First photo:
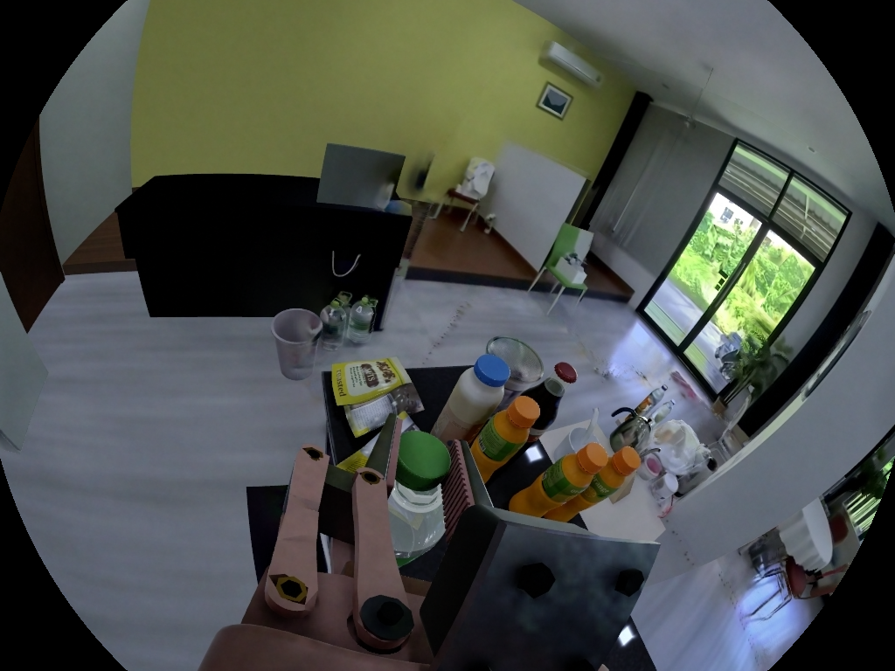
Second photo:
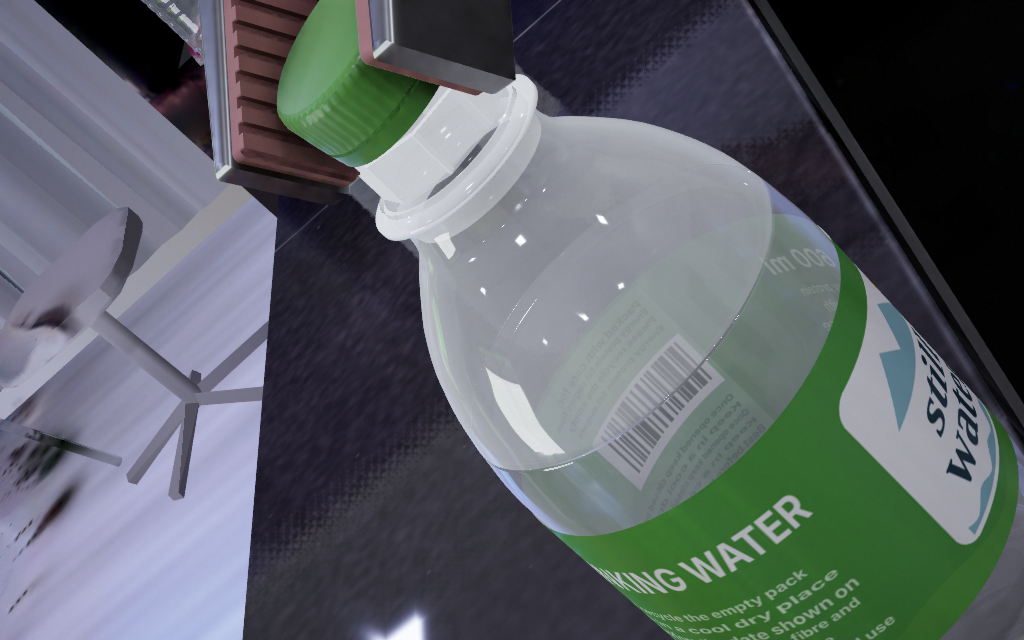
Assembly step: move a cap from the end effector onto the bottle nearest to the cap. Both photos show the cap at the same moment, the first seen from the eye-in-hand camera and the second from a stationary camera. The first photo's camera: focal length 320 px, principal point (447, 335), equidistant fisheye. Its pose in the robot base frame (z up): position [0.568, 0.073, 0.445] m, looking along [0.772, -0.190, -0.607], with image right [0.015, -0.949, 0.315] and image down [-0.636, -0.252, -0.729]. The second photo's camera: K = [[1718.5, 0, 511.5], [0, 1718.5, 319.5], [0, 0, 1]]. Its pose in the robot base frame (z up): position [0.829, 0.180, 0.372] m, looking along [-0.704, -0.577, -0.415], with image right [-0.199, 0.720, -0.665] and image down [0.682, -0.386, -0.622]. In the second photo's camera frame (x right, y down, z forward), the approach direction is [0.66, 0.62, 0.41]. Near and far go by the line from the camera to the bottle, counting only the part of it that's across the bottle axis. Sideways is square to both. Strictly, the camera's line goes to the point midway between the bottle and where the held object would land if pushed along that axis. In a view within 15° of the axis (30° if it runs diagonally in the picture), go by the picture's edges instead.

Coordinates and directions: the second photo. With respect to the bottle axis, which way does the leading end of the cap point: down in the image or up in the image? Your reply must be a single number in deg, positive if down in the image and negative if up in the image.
-11
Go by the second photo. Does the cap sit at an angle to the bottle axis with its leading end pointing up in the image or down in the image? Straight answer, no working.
Up
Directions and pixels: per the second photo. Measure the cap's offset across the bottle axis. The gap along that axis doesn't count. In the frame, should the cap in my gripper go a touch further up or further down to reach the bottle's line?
down
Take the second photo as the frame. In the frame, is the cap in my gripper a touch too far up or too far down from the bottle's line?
up
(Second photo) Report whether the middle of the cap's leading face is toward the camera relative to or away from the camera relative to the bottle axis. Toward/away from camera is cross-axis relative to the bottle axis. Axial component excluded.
Toward
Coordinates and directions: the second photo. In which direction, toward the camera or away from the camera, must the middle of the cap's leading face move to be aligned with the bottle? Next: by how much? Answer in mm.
Away, 5.7 mm
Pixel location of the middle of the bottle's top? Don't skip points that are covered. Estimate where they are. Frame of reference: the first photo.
(423, 477)
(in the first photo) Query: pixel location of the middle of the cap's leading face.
(415, 466)
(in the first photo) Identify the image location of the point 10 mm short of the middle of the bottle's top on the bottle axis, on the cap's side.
(428, 469)
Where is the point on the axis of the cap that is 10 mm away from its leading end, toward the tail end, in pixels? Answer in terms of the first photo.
(423, 454)
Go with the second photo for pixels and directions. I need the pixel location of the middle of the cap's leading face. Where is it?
(400, 76)
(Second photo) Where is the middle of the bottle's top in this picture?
(404, 107)
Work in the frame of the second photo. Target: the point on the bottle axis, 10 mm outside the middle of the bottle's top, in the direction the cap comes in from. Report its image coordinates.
(355, 59)
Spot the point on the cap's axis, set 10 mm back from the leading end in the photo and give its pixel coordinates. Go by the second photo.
(342, 38)
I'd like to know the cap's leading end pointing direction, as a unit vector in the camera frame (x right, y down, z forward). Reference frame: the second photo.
[0.76, 0.45, 0.47]
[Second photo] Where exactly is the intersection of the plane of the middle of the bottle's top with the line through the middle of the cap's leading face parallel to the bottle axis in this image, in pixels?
(426, 101)
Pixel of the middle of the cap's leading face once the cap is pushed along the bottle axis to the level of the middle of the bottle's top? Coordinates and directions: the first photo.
(413, 470)
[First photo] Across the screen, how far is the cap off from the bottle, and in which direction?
6.3 mm to the left
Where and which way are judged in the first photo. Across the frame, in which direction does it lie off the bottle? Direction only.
left
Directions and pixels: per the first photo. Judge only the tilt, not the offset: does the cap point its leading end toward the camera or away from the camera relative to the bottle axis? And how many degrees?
Toward, 12°
